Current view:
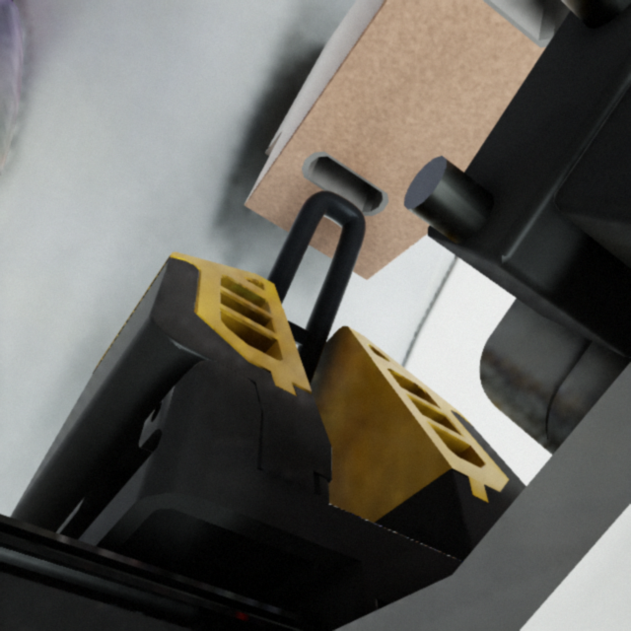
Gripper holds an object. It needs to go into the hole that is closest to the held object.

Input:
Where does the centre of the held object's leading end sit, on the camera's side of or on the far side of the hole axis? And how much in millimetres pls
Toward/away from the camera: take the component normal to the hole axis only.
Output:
Far side, 2 mm
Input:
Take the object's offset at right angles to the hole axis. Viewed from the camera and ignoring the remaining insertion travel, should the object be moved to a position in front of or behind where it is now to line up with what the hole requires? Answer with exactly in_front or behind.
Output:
in_front
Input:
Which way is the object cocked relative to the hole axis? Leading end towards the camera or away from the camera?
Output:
Towards
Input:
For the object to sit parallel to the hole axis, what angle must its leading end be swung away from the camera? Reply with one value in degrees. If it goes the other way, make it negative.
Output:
+13
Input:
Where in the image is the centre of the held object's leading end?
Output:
(342, 200)
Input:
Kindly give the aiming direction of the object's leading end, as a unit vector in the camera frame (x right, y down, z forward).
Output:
[0.36, -0.88, 0.32]
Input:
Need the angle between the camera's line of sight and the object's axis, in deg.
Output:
60°
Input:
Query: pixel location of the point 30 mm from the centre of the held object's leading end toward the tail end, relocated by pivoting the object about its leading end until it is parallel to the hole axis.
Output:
(309, 283)
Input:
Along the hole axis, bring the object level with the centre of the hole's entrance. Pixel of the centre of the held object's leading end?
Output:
(345, 190)
